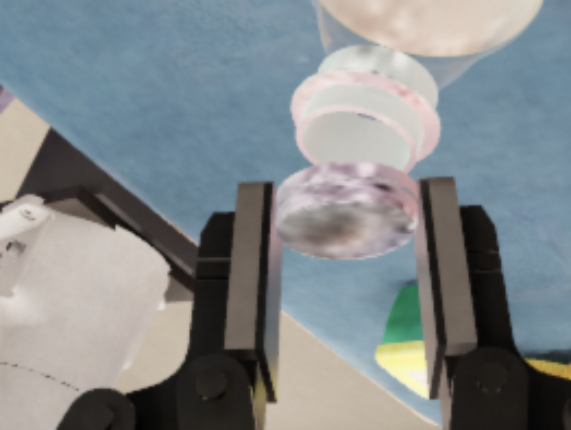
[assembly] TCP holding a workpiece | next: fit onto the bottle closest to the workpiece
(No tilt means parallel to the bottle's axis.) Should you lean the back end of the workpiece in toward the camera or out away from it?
toward
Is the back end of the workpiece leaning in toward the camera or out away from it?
away
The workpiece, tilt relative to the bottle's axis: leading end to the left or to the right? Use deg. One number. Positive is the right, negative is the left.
-14.8
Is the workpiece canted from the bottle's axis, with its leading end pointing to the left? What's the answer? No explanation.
yes
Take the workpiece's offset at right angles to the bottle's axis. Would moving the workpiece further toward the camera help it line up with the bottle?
Yes
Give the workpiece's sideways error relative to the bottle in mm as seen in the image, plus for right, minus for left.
+1.0 mm
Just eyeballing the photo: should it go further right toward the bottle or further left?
It should go further left.
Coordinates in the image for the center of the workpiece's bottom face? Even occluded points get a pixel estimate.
[347, 196]
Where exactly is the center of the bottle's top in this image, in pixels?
[355, 148]
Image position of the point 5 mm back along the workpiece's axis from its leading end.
[348, 219]
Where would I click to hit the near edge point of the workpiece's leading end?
[358, 160]
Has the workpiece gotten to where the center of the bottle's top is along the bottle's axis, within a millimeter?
no
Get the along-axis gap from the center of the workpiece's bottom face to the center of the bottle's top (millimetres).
9.0 mm
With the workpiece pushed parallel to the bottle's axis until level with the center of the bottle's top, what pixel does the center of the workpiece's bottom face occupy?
[357, 159]
